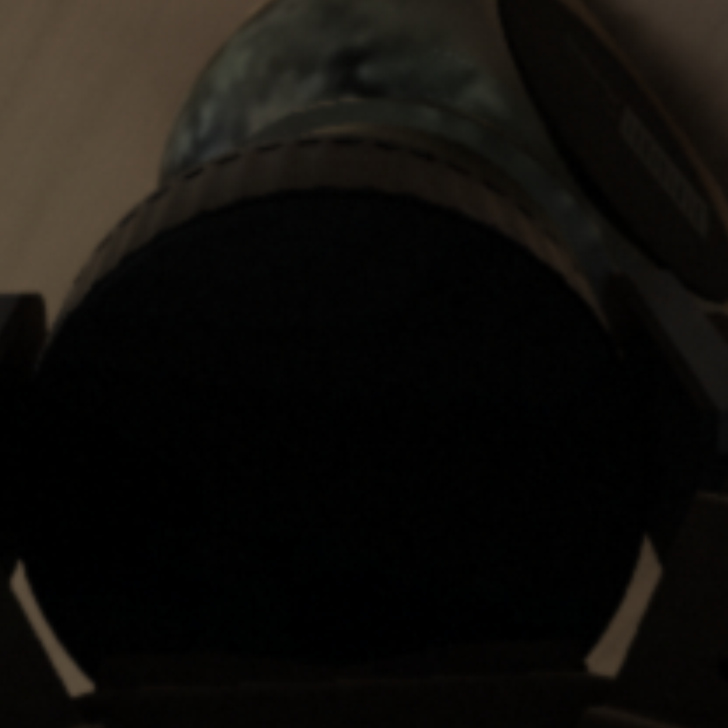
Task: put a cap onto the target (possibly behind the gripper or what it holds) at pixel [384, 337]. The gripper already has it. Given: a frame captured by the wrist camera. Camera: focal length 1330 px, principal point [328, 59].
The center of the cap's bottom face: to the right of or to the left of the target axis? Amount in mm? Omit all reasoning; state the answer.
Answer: 0.2 mm left
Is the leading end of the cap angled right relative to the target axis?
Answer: No
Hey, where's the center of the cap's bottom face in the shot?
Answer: [329, 408]
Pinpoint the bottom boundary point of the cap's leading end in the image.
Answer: [329, 664]
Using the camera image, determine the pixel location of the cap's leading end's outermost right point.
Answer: [611, 406]
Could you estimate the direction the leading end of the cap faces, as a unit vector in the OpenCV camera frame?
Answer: [-0.02, -0.18, 0.98]
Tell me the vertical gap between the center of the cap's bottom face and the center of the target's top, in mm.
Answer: 21.7
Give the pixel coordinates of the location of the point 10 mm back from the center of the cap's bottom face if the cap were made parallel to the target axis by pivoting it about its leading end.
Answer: [298, 448]
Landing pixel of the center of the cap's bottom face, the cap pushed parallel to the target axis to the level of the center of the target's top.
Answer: [383, 336]
